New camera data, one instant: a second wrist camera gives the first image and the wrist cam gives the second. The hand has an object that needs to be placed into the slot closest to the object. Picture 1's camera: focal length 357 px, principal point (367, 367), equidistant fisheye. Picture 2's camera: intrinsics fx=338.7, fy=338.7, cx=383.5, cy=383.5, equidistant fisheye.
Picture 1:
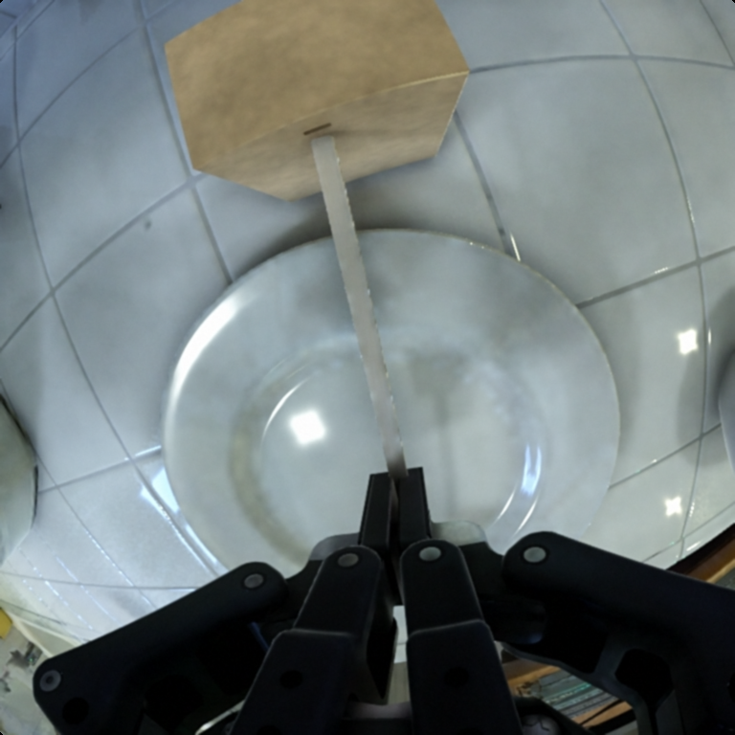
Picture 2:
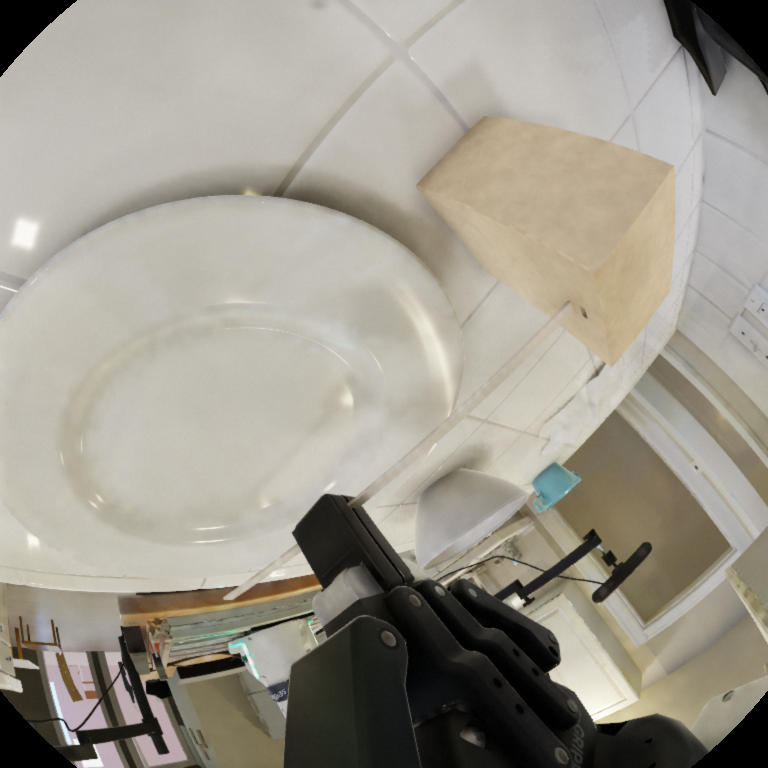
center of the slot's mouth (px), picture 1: (317, 129)
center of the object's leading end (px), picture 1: (321, 137)
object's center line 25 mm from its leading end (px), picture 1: (344, 238)
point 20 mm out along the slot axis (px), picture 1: (344, 209)
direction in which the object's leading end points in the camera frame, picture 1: [-0.21, -0.92, -0.32]
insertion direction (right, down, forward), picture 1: [-0.30, -0.91, -0.29]
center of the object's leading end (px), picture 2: (570, 305)
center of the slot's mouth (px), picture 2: (583, 312)
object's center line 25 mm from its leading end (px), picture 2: (511, 364)
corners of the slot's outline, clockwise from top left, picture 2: (579, 304), (585, 309), (587, 319), (582, 315)
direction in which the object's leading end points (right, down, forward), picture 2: [0.70, -0.68, -0.21]
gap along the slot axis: 0.8 mm
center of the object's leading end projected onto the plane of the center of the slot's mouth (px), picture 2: (572, 303)
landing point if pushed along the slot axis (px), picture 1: (320, 135)
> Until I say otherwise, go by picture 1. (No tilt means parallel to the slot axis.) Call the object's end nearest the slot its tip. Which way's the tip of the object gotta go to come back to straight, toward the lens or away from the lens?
Away
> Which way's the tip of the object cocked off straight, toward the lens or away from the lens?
Toward
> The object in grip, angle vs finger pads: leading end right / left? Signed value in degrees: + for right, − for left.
-0.2
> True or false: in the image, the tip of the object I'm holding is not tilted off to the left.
True
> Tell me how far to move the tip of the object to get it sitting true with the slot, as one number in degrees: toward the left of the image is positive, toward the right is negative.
5.5°
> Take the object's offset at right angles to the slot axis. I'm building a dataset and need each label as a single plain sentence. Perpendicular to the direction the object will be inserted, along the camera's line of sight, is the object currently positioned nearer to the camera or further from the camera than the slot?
It is positioned further from the camera.
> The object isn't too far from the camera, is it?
Yes, it is.
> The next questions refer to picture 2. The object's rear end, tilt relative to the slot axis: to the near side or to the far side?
near side
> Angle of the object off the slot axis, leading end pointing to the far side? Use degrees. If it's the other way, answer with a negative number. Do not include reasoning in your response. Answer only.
4.7
